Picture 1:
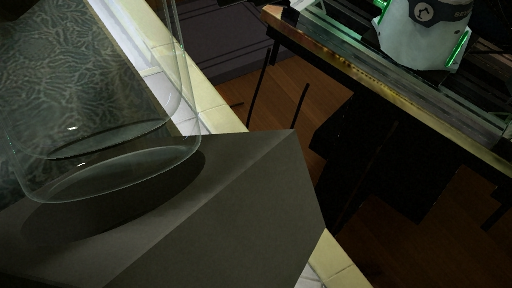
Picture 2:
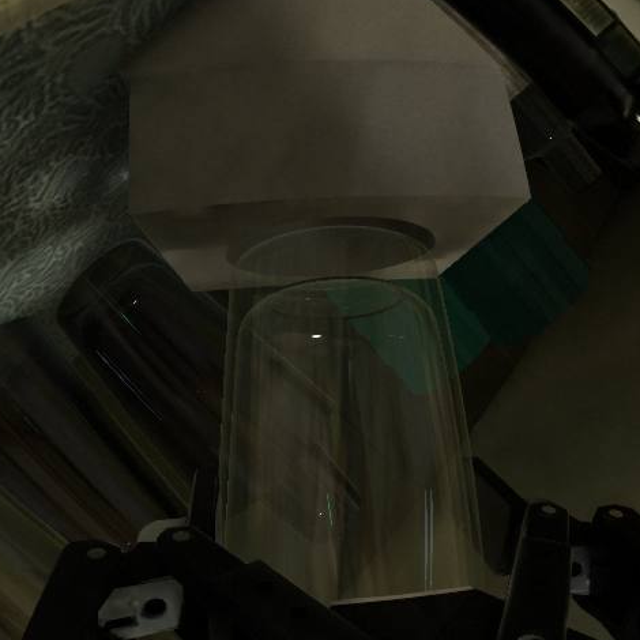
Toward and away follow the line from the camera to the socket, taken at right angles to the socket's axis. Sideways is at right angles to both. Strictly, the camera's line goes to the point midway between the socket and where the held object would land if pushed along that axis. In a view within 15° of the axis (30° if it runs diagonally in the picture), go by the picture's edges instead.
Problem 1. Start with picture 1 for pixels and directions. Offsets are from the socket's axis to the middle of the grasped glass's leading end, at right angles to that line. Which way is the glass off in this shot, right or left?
It's off to the right.
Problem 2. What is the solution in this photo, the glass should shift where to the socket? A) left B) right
A
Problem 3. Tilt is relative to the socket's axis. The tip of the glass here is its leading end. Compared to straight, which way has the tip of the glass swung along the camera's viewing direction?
Toward the camera
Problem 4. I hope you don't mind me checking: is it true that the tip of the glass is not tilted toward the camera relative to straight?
No
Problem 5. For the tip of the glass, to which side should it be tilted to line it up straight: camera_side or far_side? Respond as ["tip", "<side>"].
["tip", "far_side"]
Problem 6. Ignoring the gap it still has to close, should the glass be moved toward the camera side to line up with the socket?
Yes
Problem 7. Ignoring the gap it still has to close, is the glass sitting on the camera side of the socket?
No
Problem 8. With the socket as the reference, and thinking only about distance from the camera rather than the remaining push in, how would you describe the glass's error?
Further from the camera than the target
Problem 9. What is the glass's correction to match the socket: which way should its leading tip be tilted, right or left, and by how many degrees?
Right, 5.1 degrees
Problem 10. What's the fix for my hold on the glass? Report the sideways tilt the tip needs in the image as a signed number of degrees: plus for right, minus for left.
5.1°
